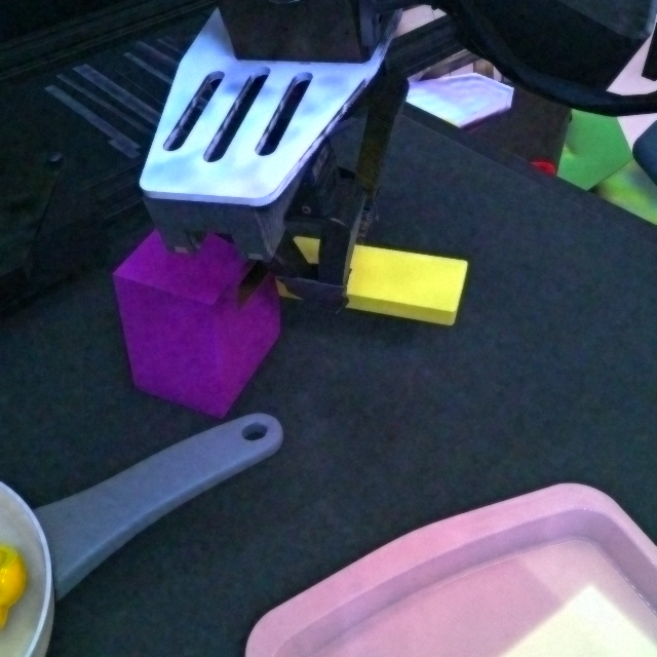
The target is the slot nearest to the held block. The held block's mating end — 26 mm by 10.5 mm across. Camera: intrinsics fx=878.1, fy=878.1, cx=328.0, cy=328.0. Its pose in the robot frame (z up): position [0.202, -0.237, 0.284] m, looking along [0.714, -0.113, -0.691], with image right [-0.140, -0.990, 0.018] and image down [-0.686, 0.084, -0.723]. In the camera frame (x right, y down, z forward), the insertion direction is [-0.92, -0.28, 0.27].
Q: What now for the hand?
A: Tilt the held block's rear end 7 deg toward the bottom of the picture, pivoting on its leading end. Turn it 12 deg clockwise, as seen from its rear end. Move the held block 8 mm toward the bottom of the picture and 20 mm to the near side. Then guide it straight in.

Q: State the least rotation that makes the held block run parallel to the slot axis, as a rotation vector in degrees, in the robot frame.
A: [5, -3, -4]

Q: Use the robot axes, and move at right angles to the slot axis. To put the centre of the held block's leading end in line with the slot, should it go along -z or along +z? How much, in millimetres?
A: 8 mm +z

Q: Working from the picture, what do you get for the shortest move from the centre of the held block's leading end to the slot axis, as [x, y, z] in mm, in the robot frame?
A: [-17.1, 10.4, 7.5]

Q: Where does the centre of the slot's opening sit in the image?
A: (255, 276)

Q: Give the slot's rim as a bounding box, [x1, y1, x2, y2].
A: [238, 245, 270, 308]

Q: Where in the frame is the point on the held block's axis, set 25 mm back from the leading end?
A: (341, 274)

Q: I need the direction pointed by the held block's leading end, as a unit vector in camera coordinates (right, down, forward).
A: [-0.94, -0.17, 0.29]

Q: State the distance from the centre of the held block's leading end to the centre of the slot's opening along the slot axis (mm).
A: 4

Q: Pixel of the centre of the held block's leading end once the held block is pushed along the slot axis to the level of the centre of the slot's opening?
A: (277, 262)

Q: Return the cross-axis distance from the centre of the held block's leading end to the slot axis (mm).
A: 21
